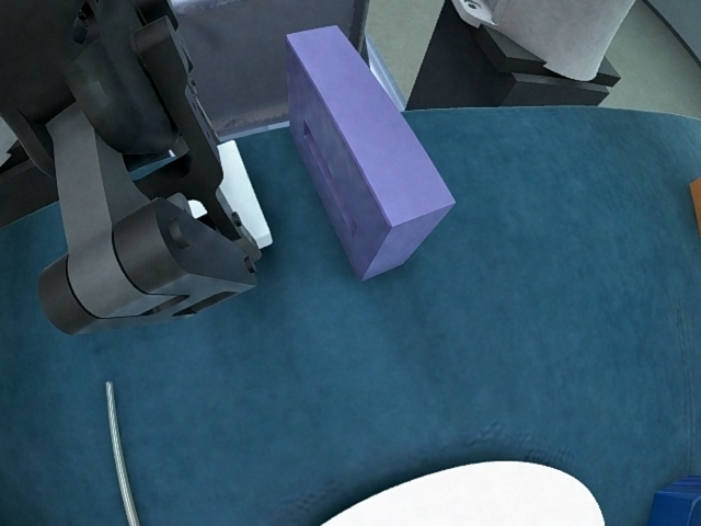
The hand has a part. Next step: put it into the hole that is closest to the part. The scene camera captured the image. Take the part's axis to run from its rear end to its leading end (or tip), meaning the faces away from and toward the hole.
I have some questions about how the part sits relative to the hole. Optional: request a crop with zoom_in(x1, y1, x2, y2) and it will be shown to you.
zoom_in(140, 50, 400, 310)
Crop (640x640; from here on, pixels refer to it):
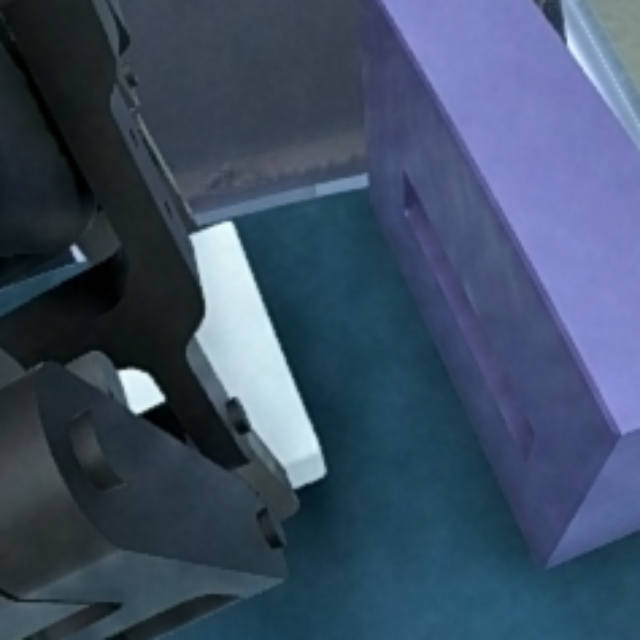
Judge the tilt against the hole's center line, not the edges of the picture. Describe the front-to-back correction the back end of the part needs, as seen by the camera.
Leaning away from the camera
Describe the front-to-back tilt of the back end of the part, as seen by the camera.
Leaning toward the camera
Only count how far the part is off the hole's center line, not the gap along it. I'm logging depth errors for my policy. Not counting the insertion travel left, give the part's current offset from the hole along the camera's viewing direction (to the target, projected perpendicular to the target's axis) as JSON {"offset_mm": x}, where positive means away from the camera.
{"offset_mm": 23}
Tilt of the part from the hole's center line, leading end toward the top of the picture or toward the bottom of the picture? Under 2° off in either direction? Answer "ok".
ok
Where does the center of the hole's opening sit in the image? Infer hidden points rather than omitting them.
(461, 308)
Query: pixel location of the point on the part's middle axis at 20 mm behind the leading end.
(179, 378)
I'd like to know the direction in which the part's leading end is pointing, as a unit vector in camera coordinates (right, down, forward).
[0.90, -0.37, 0.24]
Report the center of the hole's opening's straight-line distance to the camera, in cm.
14.5 cm
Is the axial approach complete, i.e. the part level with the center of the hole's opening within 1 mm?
no
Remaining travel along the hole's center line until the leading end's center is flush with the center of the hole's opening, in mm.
31 mm
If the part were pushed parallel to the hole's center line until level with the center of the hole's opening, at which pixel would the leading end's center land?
(425, 287)
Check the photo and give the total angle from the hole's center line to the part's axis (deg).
2
